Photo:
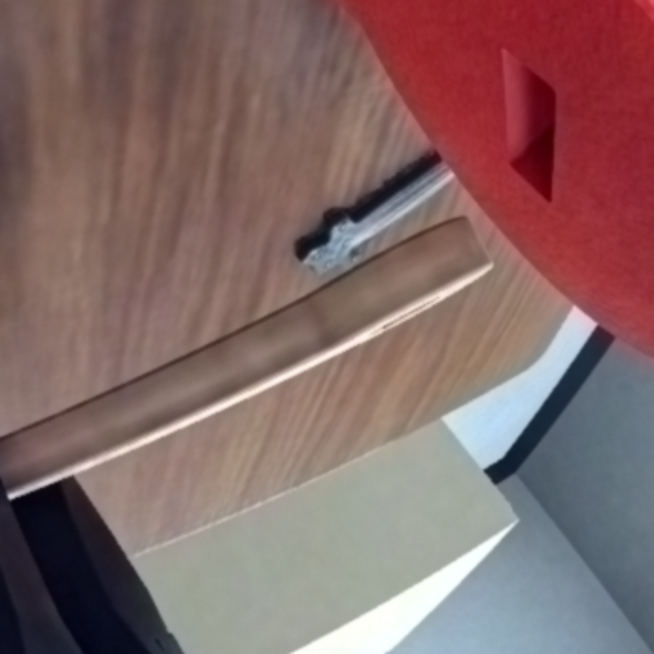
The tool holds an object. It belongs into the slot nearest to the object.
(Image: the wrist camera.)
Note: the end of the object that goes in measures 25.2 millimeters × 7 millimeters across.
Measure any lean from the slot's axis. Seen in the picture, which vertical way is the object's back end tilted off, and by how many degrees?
Up, 11°
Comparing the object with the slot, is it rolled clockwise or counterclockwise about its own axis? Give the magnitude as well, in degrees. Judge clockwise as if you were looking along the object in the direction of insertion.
clockwise, 19 deg
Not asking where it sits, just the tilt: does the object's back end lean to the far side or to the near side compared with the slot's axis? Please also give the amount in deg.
far side, 1 deg
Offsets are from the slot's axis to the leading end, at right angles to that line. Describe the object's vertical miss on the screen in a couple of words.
Too far down
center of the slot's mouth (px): [529, 131]
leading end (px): [479, 243]
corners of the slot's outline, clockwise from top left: [501, 46], [555, 90], [550, 204], [508, 164]
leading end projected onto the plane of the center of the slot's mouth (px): [560, 171]
